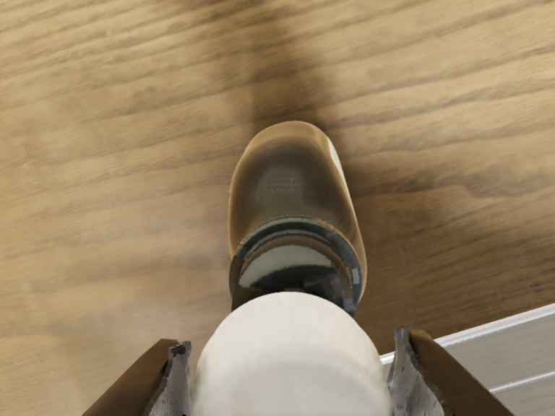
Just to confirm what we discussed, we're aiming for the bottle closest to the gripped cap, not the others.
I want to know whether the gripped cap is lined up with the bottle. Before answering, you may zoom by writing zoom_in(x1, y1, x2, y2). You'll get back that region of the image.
zoom_in(120, 116, 420, 416)
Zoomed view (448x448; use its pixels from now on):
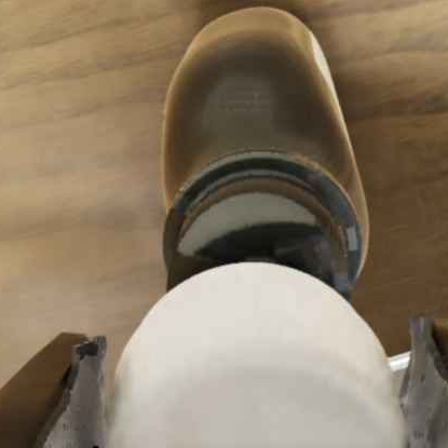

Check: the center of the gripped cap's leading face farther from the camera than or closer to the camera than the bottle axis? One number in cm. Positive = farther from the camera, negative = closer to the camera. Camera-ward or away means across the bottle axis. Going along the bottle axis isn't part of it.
0.38

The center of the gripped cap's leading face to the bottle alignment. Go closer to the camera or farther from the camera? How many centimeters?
Closer, 0.38 cm

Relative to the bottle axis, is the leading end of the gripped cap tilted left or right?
Left

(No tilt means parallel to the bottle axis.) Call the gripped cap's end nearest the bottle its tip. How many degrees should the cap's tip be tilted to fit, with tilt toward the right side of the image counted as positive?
4°

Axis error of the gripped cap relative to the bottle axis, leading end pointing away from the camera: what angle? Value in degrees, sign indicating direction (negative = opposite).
3

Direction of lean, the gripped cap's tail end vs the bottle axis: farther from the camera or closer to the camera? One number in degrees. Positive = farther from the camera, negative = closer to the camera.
-3
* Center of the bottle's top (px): (257, 291)
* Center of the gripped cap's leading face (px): (251, 379)
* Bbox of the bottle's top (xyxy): [165, 205, 351, 374]
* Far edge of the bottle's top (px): (251, 374)
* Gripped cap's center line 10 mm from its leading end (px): (254, 425)
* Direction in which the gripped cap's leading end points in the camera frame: [-0.01, -0.21, 0.98]
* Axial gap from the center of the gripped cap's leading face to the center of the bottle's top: 1.56 cm
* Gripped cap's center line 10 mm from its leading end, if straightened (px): (248, 429)
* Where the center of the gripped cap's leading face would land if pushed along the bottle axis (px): (256, 318)
